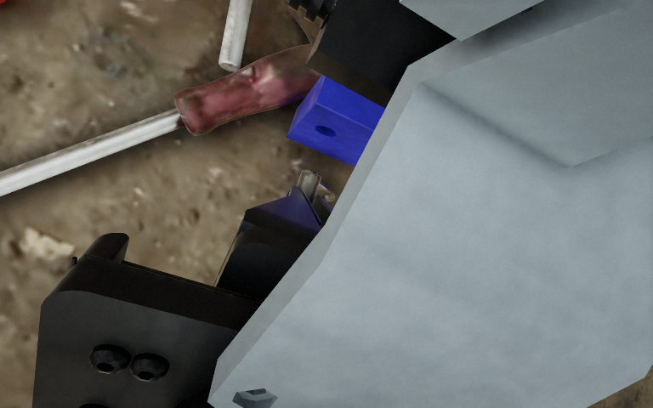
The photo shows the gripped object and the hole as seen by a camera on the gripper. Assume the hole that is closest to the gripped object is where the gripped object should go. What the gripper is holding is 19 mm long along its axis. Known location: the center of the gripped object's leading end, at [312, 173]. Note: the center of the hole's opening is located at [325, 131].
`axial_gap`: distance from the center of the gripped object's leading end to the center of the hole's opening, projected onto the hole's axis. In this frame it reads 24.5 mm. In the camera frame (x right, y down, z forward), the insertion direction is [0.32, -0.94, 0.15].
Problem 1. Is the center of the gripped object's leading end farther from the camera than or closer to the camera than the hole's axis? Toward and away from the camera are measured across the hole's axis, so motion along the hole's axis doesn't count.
closer

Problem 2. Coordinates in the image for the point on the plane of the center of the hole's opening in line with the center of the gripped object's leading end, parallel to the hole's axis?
[328, 127]

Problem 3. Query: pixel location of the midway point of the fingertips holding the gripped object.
[301, 202]

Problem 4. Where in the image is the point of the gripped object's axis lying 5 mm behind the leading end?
[308, 182]
